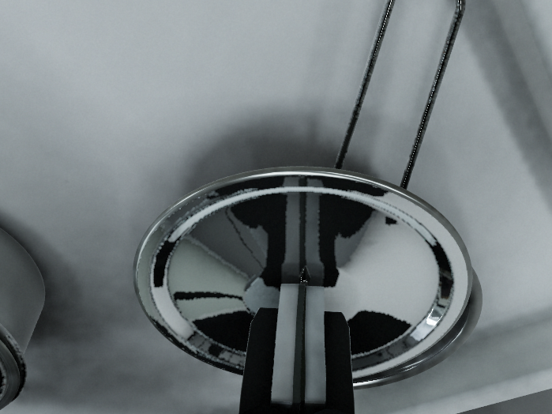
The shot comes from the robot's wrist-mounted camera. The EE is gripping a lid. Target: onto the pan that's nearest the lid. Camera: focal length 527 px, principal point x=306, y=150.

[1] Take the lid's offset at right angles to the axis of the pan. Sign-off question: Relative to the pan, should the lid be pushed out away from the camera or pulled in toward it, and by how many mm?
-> Out away from the camera, 26.4 mm

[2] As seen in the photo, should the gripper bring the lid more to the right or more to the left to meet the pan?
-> It should bring it more to the right.

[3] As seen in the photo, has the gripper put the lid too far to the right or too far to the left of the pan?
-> It has put it too far to the left.
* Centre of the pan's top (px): x=336, y=318
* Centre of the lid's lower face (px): x=302, y=289
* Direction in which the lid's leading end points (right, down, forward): [0.01, -0.62, 0.79]
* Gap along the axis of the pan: 7.3 mm
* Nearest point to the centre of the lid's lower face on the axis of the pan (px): x=337, y=338
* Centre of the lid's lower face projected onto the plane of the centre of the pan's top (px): x=302, y=269
